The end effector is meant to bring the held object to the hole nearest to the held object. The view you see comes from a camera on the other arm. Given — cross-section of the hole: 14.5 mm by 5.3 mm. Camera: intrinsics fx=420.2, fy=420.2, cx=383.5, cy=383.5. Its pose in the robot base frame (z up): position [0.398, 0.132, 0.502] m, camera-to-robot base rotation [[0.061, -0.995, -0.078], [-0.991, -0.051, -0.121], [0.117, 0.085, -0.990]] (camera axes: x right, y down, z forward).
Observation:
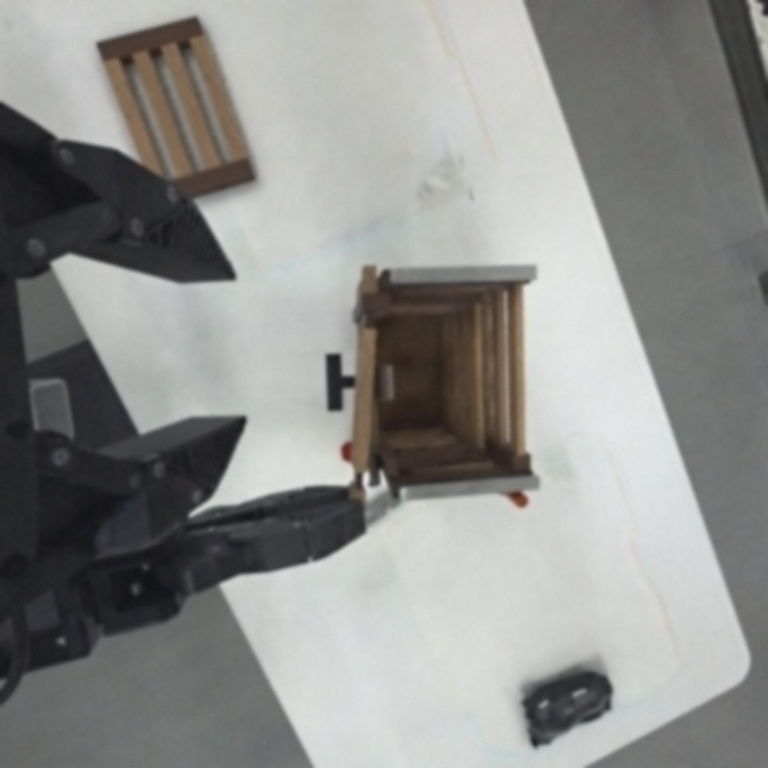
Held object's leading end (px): (367, 314)
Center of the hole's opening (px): (370, 311)
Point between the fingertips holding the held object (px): (360, 508)
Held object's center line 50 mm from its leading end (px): (363, 385)
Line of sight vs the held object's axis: 87°
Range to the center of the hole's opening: 30.2 cm
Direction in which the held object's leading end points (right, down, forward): [0.06, -0.99, -0.10]
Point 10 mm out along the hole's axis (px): (371, 325)
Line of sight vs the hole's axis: 86°
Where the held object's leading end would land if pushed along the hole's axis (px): (367, 311)

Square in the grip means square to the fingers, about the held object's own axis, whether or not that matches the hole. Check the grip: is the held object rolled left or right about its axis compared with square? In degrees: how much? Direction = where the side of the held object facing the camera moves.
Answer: Can't tell exactly from this view: somewhere between 16° left and 12° right. A closer look or another angle would help.

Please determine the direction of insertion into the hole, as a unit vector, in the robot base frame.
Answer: [0.99, 0.11, 0.00]

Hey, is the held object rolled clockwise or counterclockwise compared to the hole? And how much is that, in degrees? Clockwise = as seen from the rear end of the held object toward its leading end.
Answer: Hard to tell from this view: somewhere between 17° clockwise and 11° counterclockwise. A closer look or another angle would help.

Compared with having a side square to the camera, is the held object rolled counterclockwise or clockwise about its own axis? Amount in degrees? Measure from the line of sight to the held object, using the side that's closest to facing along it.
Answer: Hard to tell from this view: probably between 35° clockwise and 7° clockwise. A closer look or another angle would help.

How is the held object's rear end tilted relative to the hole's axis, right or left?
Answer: Left

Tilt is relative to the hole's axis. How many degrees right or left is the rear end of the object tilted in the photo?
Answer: 6° left.

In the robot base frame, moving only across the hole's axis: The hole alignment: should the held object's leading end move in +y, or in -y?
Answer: -y

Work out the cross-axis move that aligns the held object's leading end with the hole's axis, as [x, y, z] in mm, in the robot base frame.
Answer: [0.3, -2.4, -0.8]

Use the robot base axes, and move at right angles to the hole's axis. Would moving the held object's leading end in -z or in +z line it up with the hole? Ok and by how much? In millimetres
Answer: Hard to tell from this view: probably between 7 mm -z and 18 mm +z. A closer look or another angle would help.
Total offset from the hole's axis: 3 mm
